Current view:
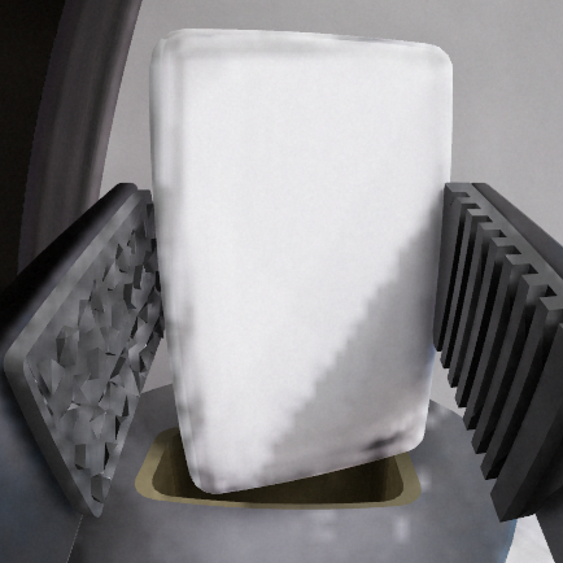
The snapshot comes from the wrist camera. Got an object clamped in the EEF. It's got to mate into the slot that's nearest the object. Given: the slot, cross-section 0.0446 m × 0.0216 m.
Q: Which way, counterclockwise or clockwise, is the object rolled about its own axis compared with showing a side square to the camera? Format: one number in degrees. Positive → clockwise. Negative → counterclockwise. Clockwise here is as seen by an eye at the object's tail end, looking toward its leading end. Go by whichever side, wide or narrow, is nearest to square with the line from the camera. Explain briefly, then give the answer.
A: Across its leading end, its midline runs from (195, 471) to (400, 427)
Square to the camera, that would run from (196, 447) to (411, 447)
So it's rolled about 19° counterclockwise
Answer: -19
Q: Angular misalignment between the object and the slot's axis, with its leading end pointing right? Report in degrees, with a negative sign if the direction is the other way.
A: 1
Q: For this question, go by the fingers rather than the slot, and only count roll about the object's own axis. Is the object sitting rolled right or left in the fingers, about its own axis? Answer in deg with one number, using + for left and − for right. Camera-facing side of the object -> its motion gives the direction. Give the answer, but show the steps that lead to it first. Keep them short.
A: Across its leading end, its midline runs from (195, 471) to (400, 427)
Square in the fingers, that would run from (195, 449) to (411, 446)
So it's rolled about 18° right
Answer: -18
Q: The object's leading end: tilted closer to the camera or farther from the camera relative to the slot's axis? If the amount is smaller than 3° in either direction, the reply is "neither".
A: farther
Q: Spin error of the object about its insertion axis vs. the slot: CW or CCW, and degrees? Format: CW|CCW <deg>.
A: CCW 19
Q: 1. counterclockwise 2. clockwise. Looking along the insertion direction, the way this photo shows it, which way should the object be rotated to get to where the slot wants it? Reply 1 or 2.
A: 2
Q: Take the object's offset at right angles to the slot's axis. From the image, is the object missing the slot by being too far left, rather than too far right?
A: No
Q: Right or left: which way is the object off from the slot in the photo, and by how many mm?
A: Right, 4.9 mm
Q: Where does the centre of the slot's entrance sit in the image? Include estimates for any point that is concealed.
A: (277, 466)
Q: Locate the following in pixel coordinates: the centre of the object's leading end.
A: (304, 451)
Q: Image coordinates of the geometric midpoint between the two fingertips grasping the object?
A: (303, 258)
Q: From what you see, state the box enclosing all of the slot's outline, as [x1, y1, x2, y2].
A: [144, 429, 408, 499]
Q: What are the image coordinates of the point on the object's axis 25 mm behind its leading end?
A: (303, 333)
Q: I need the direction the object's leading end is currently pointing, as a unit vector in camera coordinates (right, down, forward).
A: [0.00, 0.98, 0.20]
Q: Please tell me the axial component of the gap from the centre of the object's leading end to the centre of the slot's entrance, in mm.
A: 3.5
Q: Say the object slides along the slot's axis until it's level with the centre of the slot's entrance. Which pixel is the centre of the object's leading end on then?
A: (304, 466)
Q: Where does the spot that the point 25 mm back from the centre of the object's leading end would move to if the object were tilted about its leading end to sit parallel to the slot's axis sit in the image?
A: (305, 326)
